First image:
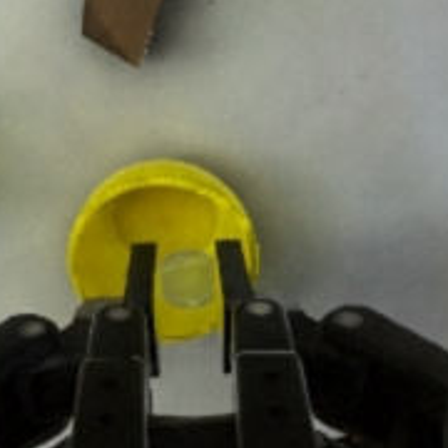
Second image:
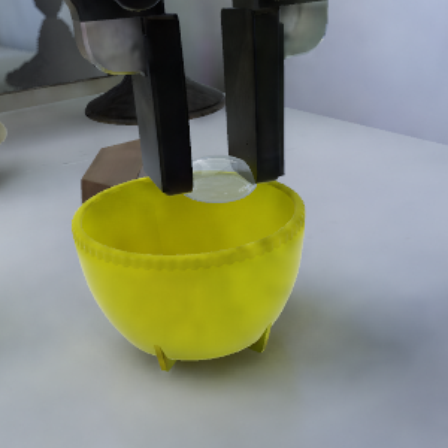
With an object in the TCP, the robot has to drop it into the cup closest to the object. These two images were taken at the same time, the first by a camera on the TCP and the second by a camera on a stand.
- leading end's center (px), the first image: [188, 274]
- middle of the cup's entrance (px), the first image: [162, 267]
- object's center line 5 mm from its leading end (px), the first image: [189, 284]
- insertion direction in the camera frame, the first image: [-0.06, -0.37, 0.93]
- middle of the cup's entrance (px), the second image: [188, 207]
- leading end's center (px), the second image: [217, 189]
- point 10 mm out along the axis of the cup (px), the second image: [184, 167]
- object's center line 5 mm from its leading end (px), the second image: [217, 170]
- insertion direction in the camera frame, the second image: [0.06, 0.84, 0.55]
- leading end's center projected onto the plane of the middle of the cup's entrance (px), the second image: [218, 203]
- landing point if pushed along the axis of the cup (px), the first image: [188, 268]
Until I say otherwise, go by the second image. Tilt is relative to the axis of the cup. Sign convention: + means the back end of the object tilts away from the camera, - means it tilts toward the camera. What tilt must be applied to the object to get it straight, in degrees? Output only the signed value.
+4
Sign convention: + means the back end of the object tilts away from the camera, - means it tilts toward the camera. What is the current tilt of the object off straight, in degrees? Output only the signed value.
-4
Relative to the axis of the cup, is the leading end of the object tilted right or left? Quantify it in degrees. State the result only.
2° left
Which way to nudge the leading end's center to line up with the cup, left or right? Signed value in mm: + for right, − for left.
-7.7
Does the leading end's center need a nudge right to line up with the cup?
no
